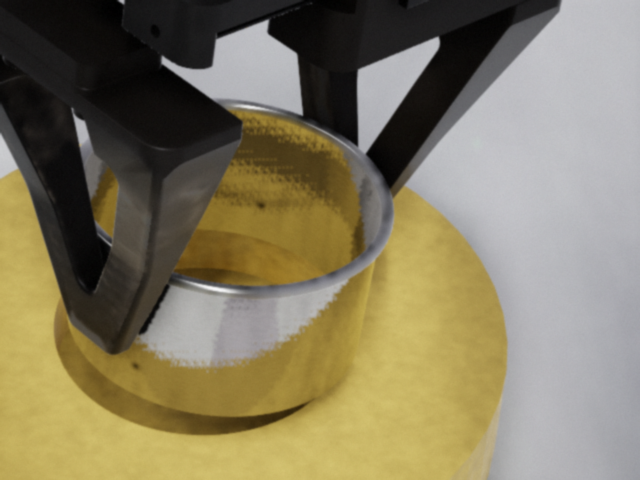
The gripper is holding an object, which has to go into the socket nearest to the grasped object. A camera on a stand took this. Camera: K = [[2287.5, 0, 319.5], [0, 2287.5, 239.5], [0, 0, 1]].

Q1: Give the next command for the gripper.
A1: Swing the object's tail end 5.4 degrees to the left and 6.0 degrees toward the viewer, pivoting on its bottom. Move the object 3 mm to the left and 3 mm away from the viewer. Then push it straight in.
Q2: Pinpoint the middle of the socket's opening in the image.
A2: (202, 324)
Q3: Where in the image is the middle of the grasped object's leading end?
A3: (214, 317)
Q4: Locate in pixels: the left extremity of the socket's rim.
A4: (53, 321)
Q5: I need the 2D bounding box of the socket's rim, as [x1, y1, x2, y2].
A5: [53, 224, 349, 435]
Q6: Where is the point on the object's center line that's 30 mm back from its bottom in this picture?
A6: (229, 210)
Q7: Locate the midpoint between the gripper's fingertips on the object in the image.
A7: (225, 271)
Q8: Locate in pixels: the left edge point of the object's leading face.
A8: (67, 303)
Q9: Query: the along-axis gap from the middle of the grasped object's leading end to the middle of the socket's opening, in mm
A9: 5 mm
